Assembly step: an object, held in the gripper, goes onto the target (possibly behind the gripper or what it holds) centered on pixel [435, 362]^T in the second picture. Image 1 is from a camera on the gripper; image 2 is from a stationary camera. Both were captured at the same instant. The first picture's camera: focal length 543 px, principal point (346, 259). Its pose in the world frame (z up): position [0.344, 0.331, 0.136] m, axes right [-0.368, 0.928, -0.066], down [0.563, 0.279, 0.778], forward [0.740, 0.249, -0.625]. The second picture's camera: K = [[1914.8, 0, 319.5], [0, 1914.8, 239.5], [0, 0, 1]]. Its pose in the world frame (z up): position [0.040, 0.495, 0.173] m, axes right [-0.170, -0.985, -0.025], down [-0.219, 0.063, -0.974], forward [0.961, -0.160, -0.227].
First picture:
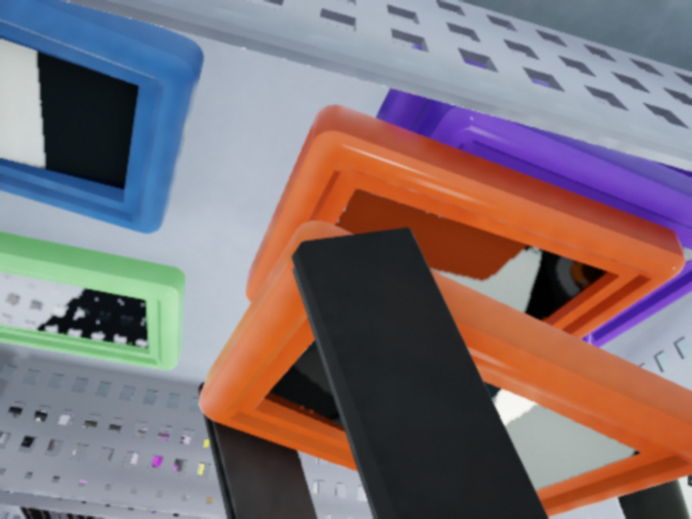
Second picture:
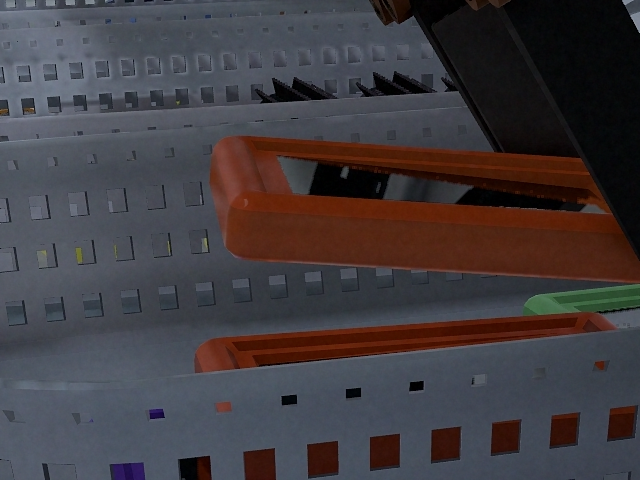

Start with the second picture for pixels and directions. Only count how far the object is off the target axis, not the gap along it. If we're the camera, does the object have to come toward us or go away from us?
toward us
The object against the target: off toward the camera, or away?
away
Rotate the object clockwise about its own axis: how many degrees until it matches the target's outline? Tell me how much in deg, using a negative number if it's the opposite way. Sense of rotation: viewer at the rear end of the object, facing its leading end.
-4
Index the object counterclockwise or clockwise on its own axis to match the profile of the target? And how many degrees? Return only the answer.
counterclockwise, 4 degrees
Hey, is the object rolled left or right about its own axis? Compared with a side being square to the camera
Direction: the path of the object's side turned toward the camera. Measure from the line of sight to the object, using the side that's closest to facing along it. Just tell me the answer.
right
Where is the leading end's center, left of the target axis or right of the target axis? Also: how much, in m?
right, 0.0027 m
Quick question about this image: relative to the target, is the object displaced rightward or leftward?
It's displaced rightward.
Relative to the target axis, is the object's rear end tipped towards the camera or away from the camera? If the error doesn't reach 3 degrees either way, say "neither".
neither
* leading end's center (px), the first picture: (441, 386)
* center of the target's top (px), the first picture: (448, 291)
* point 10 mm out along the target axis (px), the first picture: (449, 320)
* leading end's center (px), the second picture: (446, 235)
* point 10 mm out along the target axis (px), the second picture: (434, 320)
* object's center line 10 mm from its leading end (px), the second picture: (450, 192)
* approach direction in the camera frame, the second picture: [0.02, 0.97, 0.23]
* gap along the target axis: 0.0297 m
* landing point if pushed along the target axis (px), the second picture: (447, 360)
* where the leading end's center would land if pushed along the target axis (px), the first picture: (437, 290)
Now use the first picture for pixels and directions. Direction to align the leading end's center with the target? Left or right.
right
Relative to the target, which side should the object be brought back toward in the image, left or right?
Right
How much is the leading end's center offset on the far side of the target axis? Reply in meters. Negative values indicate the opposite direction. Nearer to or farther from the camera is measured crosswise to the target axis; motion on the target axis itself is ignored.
-0.0008
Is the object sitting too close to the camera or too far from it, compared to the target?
Too close
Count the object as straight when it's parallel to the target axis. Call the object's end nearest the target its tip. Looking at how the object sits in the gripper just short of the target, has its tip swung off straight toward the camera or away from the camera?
Its tip has swung 4° away from the camera.
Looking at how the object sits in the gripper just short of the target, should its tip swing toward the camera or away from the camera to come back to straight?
Its tip should swing 4° toward the camera.
